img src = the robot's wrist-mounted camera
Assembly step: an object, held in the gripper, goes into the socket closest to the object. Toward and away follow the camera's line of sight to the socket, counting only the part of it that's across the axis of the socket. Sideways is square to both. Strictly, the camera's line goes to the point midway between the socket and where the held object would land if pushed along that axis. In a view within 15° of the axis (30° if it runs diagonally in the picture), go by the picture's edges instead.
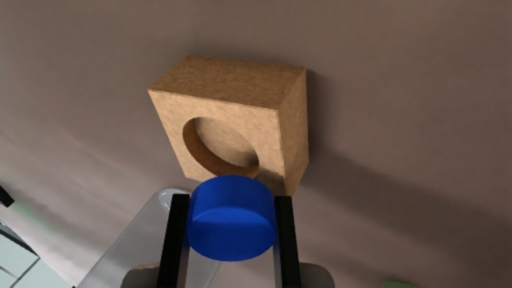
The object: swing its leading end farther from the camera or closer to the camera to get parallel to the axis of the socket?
Closer
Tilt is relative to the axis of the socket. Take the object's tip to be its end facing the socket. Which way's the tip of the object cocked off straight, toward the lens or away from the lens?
Away
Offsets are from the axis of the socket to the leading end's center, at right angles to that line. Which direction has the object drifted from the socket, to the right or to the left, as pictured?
It has drifted to the right.
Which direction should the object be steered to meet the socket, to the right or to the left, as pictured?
It should be steered to the left.
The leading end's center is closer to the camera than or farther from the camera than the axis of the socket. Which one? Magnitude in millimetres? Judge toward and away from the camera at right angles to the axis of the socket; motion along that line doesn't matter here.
12.4 mm farther
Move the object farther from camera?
No
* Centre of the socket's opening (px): (219, 151)
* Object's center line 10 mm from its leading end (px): (231, 223)
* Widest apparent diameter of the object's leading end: 85 px
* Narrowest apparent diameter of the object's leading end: 56 px
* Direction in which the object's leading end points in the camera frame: [-0.03, -0.62, 0.78]
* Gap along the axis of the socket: 12.1 mm
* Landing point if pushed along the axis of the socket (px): (244, 185)
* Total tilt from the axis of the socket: 27.8 degrees
